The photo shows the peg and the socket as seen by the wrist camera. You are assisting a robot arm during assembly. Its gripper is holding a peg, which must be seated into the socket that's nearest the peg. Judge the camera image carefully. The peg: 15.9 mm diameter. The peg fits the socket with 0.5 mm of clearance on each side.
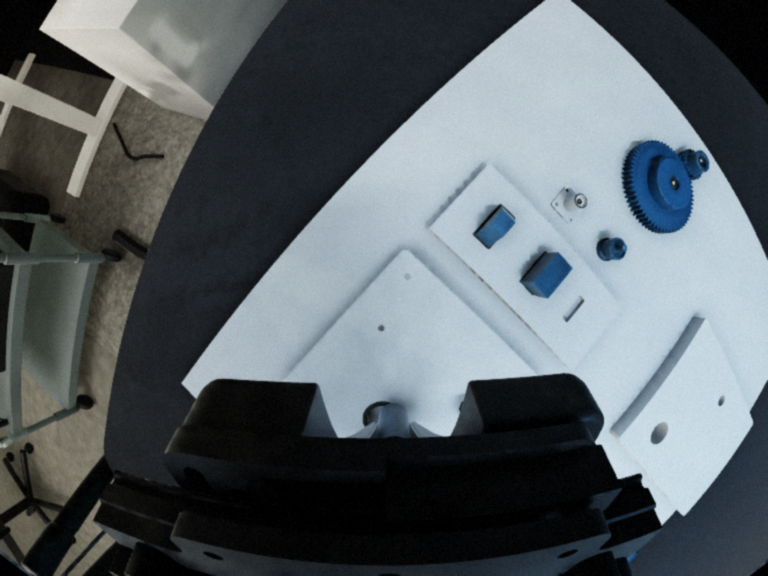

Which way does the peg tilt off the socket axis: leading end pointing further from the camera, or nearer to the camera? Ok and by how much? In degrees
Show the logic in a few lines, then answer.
If it were straight, the peg would be seen about 24° from end-on
It's seen about 19° from end-on
Its back end leans 24 - 19 = 5° nearer to the camera, so its leading end points further from the camera
So: further, 5°

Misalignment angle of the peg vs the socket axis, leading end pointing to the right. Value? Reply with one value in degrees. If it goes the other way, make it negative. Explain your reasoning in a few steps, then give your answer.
Leading end at [393, 416]
30 mm back along its center line: [393, 436]
If it were straight, that would be at [393, 442]
The difference has a component of 0.1 px to the right
At about 2.18 px/mm, that's 0.1 / 2.18 = 0.0 mm
Its back end leans asin(0.0 / 30) = 0° that way
So: 0

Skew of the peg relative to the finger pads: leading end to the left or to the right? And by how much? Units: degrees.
0°

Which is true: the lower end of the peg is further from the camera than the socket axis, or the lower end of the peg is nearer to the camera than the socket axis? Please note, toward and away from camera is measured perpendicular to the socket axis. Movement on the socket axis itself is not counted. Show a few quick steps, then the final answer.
Leading end at [393, 416], socket at [382, 419]
Gap along the axis ≈ 3.9 mm
Pushed straight in, it lands at [393, 413]
Its miss has a component of 6.6 px nearer to the camera
Scale that way ≈ 1.62 px/mm
Offset = 6.6 / 1.62 = 4.1 mm
So: nearer
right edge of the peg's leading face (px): [408, 417]
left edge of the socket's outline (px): [366, 419]
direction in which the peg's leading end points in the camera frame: [0.02, 0.04, 1.00]
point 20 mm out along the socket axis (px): [381, 436]
